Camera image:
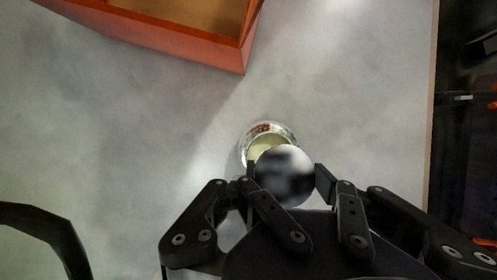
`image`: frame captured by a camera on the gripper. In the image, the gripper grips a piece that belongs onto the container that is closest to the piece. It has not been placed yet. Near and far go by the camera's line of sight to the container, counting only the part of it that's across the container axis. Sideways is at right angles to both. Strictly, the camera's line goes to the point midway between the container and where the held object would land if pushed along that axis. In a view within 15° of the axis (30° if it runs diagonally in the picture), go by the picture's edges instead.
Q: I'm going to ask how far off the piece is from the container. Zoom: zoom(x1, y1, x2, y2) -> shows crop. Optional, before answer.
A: zoom(220, 80, 350, 210)
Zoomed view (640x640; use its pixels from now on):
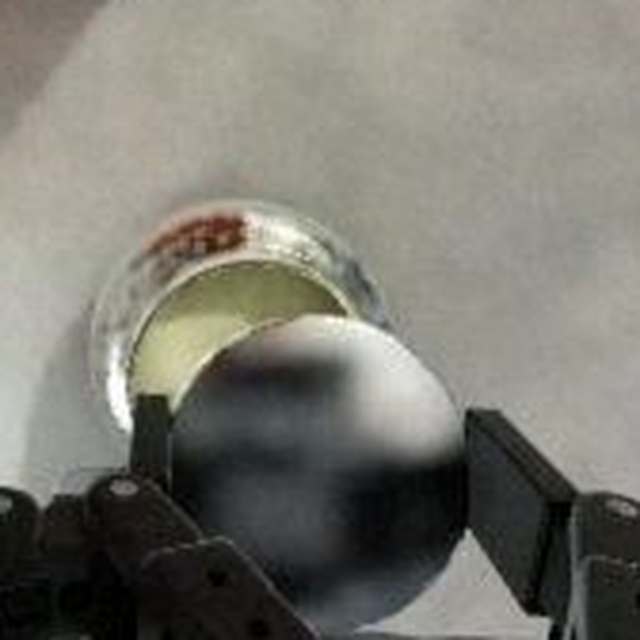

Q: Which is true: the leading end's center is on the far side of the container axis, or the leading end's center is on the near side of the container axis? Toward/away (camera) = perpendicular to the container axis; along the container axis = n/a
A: far side

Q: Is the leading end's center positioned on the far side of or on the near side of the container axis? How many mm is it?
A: 16 mm to the far side

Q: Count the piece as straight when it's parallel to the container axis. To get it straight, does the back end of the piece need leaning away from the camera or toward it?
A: Away from the camera

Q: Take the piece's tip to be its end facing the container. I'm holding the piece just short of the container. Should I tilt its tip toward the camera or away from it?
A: Toward the camera.
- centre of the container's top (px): [254, 388]
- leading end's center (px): [305, 463]
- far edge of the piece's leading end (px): [375, 598]
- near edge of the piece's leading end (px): [238, 332]
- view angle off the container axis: 18°
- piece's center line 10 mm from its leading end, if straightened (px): [315, 482]
